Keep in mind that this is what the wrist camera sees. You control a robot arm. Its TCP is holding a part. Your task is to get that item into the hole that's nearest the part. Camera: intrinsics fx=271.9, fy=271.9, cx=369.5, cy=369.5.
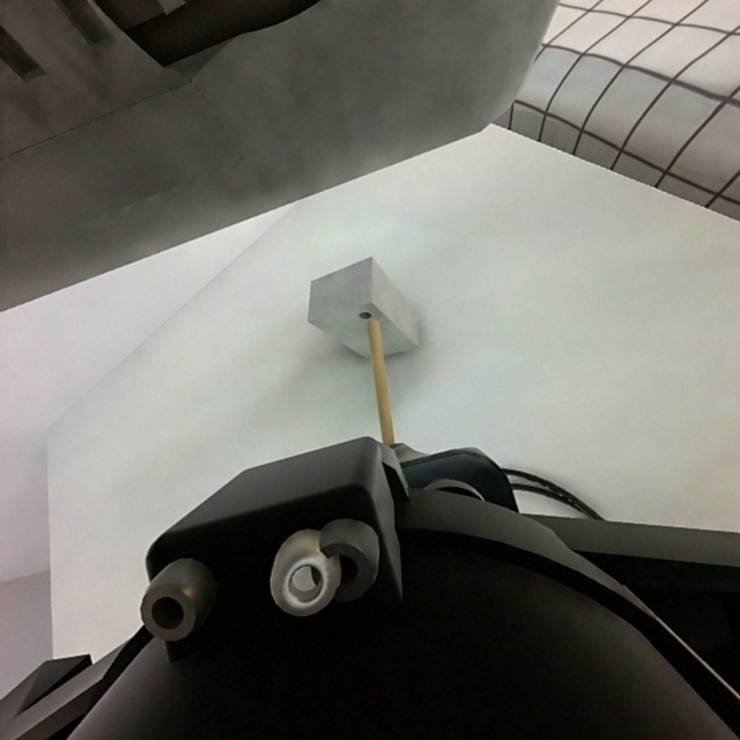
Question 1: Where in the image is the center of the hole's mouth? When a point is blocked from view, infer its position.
(365,315)
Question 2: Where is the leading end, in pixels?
(372,322)
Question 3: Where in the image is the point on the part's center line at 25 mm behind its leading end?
(378,365)
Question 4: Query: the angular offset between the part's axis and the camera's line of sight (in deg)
61
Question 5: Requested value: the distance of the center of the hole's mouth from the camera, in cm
15.7 cm
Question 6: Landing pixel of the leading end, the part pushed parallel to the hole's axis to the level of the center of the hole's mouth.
(372,311)
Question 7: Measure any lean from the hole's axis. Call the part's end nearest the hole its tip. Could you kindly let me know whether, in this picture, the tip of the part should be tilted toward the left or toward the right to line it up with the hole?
The tip should be tilted toward the right.
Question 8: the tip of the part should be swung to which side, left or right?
right
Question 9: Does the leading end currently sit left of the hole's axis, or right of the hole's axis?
right
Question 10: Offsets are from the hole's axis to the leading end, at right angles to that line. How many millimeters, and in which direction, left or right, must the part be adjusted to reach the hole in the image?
4 mm, left
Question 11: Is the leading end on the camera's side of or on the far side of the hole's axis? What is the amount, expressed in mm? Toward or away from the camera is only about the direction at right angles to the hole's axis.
4 mm to the camera's side
